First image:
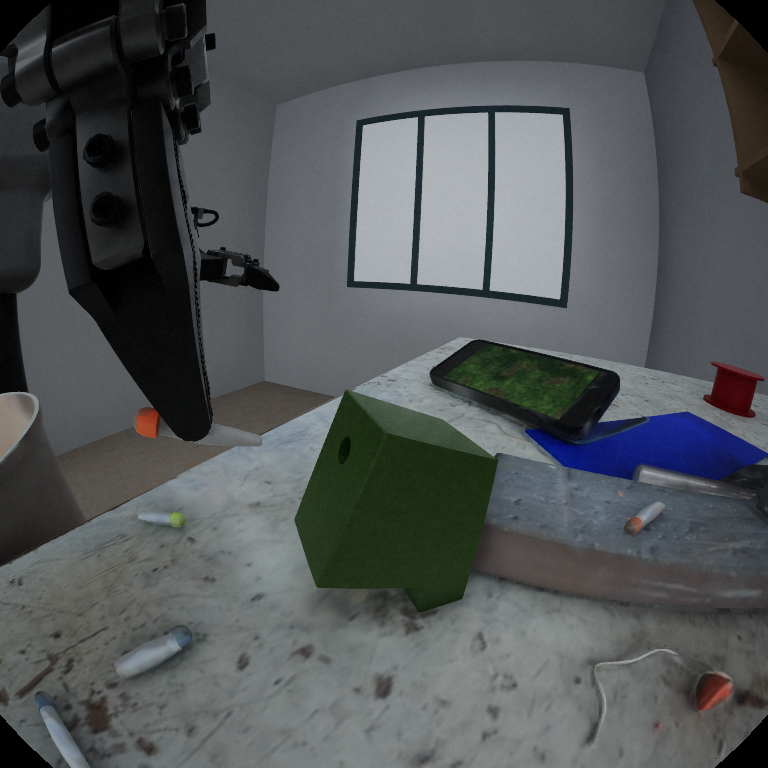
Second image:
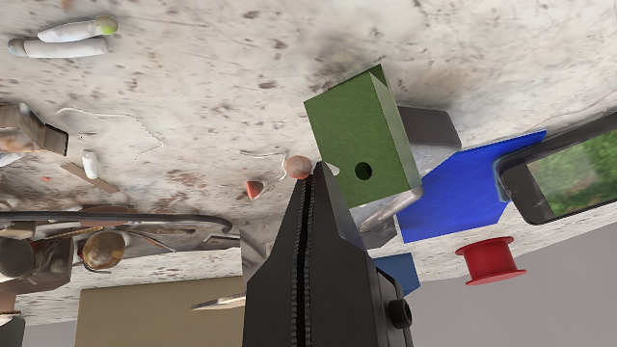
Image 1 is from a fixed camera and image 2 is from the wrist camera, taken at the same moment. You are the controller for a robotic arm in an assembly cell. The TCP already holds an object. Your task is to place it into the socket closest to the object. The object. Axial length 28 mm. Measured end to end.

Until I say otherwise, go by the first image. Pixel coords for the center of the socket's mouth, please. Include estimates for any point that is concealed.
(344, 450)
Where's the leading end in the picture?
(261, 441)
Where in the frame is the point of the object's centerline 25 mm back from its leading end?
(145, 422)
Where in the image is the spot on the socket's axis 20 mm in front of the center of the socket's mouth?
(263, 430)
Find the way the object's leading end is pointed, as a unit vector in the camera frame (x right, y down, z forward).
[0.87, 0.18, 0.47]
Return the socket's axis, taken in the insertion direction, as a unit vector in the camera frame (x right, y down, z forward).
[0.83, 0.29, 0.47]
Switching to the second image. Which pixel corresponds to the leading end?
(335, 171)
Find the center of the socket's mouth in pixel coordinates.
(363, 171)
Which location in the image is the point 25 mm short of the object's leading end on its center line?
(297, 165)
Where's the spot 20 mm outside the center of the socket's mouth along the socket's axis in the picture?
(346, 172)
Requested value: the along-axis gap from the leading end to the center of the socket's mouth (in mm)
20.3 mm
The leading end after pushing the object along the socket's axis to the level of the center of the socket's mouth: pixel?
(354, 170)
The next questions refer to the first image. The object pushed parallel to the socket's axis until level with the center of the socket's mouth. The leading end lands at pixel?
(346, 461)
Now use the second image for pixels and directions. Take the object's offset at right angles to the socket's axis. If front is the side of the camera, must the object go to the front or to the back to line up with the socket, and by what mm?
To the front, 3.2 mm.
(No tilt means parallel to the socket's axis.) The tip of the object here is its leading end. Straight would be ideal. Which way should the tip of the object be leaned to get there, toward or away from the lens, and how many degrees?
Away from the lens, 2°
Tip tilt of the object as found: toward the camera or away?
As found, the tip is tilted 2° toward the camera.
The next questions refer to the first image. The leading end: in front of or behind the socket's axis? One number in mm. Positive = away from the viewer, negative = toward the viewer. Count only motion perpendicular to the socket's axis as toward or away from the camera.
-2.2
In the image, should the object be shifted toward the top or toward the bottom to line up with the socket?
Toward the top
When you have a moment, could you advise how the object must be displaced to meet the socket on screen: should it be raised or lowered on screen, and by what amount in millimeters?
Raised, 2.4 mm
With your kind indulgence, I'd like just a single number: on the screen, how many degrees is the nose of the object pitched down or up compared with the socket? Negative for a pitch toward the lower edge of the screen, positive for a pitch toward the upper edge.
+6°
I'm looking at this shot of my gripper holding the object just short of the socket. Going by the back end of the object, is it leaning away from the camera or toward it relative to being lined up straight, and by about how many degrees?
Away from the camera, 2°
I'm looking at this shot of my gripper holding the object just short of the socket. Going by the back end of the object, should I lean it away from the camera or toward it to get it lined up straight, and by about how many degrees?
Toward the camera, 2°
